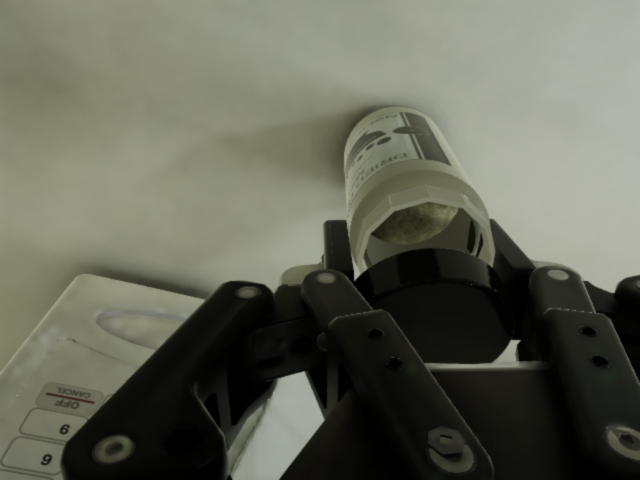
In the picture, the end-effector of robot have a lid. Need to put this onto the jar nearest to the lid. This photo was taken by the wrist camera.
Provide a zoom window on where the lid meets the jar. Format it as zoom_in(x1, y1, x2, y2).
zoom_in(250, 170, 520, 440)
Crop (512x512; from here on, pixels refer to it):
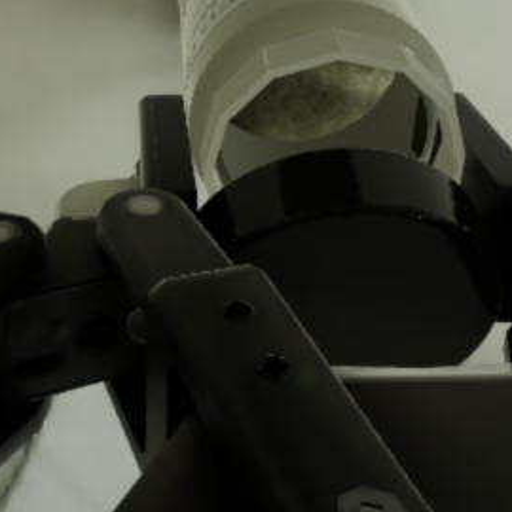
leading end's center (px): (326, 258)
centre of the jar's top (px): (334, 171)
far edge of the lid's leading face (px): (353, 345)
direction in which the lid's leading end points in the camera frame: [-0.02, -0.66, 0.75]
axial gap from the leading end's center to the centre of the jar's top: 6.3 mm
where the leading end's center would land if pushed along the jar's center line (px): (320, 234)
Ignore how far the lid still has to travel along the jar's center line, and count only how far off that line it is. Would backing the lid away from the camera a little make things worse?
Yes
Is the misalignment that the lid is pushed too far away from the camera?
Yes
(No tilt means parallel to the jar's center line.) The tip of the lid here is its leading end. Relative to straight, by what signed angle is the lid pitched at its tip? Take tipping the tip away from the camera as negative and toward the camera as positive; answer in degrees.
+13°
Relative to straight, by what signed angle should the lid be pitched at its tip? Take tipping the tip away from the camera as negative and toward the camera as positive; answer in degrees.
-13°
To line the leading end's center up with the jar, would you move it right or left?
right
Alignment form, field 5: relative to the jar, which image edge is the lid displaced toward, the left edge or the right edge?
Left edge
